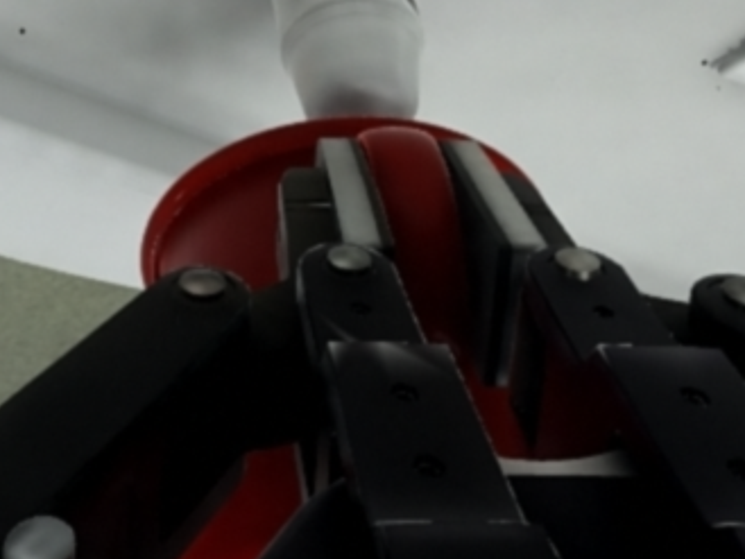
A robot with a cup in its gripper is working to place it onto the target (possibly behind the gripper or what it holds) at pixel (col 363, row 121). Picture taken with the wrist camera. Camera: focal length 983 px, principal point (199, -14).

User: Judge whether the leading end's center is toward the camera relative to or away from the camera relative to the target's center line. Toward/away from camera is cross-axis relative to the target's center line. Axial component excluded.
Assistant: Away
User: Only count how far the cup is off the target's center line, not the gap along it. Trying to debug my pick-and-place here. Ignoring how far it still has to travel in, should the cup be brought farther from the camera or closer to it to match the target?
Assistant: Closer
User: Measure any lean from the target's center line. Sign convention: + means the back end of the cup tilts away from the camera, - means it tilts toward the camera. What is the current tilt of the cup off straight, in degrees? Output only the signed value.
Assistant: -7
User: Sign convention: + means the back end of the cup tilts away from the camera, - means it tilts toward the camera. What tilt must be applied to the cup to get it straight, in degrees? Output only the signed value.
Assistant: +7
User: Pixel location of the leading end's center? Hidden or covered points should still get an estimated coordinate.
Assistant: (342, 253)
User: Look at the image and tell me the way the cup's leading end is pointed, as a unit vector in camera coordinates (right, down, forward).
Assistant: [0.01, -0.60, 0.80]
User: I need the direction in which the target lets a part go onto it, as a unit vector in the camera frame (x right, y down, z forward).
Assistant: [0.00, -0.69, 0.72]
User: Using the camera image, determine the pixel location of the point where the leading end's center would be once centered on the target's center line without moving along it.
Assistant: (380, 236)
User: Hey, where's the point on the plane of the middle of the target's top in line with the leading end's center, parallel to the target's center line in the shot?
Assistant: (329, 139)
